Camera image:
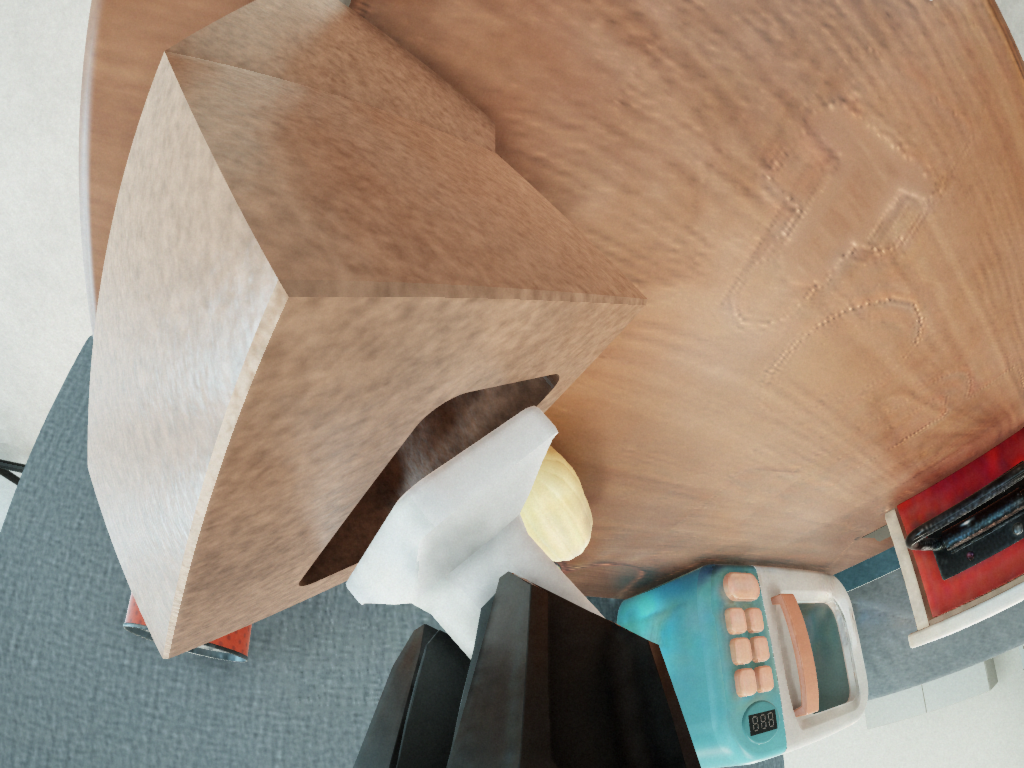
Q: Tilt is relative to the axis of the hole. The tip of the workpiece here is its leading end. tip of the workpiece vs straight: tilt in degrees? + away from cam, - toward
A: -5°
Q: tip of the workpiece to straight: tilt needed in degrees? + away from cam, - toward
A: +5°
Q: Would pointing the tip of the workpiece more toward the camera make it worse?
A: Yes
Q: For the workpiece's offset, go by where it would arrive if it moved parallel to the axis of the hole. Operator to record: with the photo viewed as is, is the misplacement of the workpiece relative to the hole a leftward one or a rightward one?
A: Leftward
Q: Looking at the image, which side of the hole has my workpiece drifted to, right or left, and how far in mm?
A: Left, 1 mm
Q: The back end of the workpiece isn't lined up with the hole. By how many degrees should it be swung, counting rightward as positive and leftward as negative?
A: -4°
